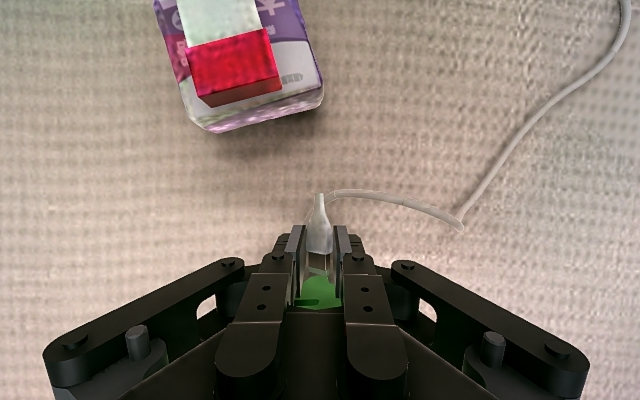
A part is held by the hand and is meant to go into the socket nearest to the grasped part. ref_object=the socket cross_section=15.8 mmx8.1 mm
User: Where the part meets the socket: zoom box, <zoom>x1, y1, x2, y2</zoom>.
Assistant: <zoom>230, 140, 430, 340</zoom>
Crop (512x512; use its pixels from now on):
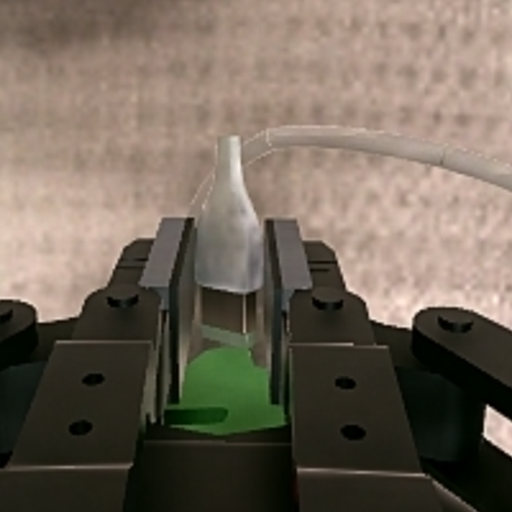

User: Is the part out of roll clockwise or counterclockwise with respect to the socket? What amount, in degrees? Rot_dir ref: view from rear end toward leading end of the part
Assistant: 28.6 degrees clockwise

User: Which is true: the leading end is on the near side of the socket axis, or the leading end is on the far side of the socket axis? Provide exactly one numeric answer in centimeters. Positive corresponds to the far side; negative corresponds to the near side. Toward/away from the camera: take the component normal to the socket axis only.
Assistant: 0.11

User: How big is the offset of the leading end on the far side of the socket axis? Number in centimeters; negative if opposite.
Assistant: 0.11

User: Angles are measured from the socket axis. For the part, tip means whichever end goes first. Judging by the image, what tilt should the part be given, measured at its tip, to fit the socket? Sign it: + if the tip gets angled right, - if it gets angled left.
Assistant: 5.9°
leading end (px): x=228, y=341
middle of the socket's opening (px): x=191, y=416
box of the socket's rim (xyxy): [153, 407, 228, 425]
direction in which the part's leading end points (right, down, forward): [0.00, 1.00, 0.08]
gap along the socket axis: 1.48 cm
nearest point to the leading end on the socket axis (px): x=183, y=348
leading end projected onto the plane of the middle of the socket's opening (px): x=235, y=408
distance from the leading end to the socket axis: 0.98 cm
